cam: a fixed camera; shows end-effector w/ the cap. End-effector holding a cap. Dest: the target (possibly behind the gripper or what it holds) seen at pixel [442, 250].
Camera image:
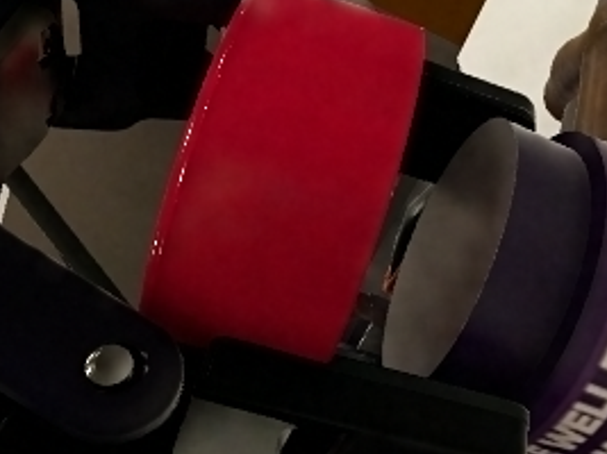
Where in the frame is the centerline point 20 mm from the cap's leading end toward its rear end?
(212, 163)
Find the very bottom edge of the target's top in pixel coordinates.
(387, 388)
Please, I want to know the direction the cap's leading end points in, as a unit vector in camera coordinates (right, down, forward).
[0.93, 0.30, 0.21]
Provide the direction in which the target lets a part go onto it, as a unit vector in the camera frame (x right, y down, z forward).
[0.89, 0.37, 0.25]
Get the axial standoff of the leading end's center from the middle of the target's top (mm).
13.8 mm
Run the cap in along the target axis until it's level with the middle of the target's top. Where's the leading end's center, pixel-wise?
(451, 245)
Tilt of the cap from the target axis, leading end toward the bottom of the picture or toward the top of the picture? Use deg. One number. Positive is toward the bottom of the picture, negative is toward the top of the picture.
-5
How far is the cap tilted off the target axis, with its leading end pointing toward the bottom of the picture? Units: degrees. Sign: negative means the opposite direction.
-5
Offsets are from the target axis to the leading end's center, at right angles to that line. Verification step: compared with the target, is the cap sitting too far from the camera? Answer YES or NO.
NO
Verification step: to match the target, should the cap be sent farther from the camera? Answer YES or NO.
YES
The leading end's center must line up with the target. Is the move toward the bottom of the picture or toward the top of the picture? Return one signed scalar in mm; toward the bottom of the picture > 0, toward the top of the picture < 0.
1.1
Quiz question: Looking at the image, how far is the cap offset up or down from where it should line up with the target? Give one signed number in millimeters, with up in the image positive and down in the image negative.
+1.1 mm
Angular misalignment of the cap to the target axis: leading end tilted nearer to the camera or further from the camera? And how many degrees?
nearer, 3 deg
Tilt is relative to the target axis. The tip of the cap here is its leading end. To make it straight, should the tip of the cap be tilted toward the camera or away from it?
The tip should be tilted 3° away from the camera.
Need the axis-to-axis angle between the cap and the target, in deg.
5 deg
